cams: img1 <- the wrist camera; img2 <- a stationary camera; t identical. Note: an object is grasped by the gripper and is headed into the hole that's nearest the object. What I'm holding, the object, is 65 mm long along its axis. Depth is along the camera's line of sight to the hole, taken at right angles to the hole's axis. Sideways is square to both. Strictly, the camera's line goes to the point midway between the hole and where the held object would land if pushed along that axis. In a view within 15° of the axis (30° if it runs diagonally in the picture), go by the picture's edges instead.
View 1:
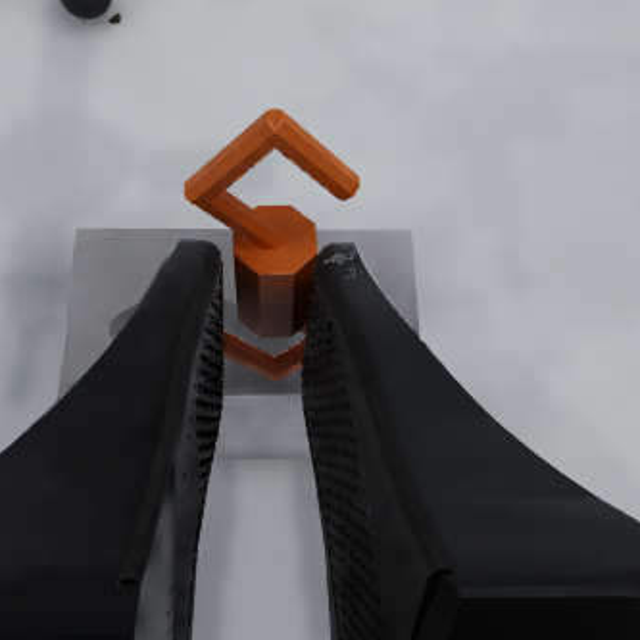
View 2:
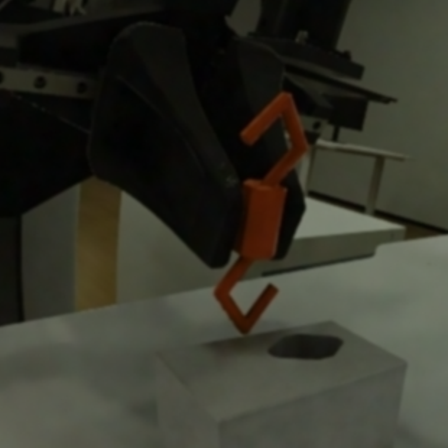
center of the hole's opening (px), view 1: [185, 328]
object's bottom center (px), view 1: [275, 373]
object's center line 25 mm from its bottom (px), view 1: [275, 301]
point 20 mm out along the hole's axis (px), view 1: [173, 274]
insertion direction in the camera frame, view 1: [-0.07, 0.45, 0.89]
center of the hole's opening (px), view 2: [307, 346]
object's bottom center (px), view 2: [243, 333]
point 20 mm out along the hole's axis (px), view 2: [315, 280]
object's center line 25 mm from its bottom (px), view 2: [254, 247]
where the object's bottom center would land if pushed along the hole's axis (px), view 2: [243, 341]
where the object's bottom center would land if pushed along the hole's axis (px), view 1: [275, 379]
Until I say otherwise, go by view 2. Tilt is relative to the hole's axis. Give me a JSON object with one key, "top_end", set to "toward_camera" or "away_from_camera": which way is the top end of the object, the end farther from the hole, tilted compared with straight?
{"top_end": "toward_camera"}
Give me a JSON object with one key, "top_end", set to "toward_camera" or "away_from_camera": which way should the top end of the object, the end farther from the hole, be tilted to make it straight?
{"top_end": "away_from_camera"}
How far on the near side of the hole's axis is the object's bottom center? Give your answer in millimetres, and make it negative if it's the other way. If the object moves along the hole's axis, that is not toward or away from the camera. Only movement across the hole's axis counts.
1.9
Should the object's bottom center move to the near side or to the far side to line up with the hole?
far side
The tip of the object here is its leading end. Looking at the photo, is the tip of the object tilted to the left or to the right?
To the left.
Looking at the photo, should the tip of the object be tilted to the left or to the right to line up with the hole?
To the right.
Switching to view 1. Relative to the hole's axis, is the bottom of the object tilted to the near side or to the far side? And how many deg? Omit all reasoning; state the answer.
near side, 3°
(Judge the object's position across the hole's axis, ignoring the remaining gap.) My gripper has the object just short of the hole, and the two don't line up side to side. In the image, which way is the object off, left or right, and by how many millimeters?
Right, 14.5 mm
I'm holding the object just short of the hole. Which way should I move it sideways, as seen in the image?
Left.
